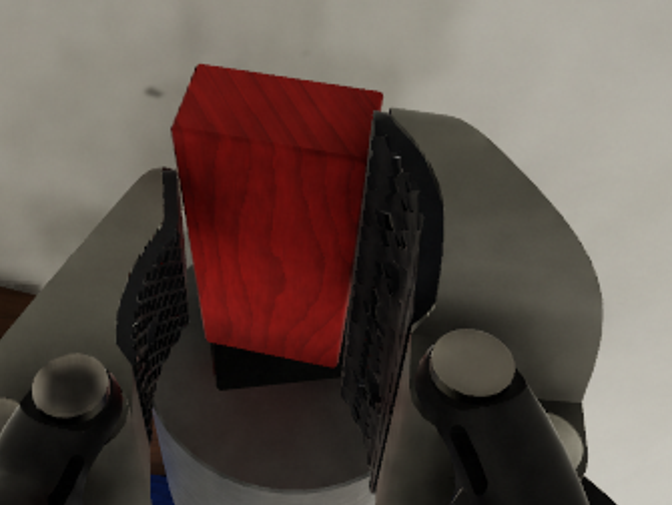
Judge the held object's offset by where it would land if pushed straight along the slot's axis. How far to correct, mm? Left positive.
-3.8 mm
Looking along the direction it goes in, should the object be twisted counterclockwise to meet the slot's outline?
Yes.
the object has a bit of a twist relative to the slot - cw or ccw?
cw
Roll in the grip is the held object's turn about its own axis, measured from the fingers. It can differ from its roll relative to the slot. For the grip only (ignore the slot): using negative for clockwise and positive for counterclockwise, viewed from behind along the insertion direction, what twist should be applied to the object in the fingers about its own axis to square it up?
12°
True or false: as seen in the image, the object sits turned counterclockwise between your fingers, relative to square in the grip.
False
